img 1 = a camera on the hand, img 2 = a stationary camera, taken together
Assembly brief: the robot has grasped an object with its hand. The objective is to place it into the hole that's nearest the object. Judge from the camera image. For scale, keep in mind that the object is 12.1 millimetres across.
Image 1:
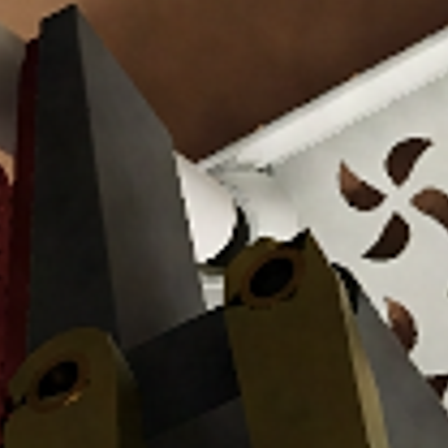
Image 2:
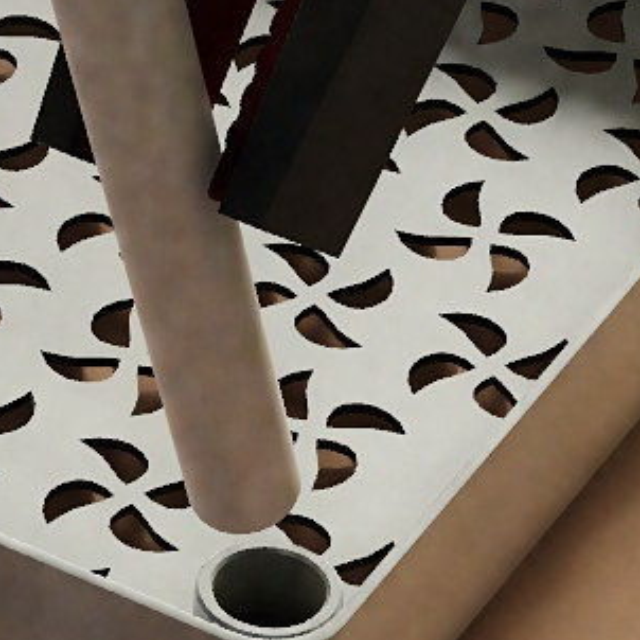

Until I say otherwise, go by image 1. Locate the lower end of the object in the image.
(196, 221)
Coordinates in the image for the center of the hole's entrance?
(208, 232)
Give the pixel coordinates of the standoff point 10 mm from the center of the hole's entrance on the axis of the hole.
(188, 237)
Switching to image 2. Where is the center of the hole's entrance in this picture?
(269, 587)
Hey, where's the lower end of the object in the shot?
(244, 487)
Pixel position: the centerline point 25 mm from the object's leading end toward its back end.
(211, 358)
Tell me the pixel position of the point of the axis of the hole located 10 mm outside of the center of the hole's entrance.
(276, 517)
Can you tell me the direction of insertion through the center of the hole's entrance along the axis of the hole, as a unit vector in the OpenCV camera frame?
[-0.04, 0.75, 0.66]
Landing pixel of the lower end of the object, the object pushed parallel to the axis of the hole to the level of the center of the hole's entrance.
(236, 582)
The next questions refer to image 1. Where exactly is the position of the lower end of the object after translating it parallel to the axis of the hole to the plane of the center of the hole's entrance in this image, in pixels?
(223, 214)
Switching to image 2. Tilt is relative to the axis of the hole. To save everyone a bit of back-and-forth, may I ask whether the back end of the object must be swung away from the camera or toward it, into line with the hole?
Away
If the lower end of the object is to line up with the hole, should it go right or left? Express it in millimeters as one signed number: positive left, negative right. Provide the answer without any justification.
-3.6
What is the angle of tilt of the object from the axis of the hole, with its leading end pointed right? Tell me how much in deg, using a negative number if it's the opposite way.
+10.4
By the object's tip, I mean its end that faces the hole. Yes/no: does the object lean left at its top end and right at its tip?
yes
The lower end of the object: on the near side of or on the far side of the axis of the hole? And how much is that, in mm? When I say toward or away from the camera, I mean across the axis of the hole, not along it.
0.3 mm to the far side
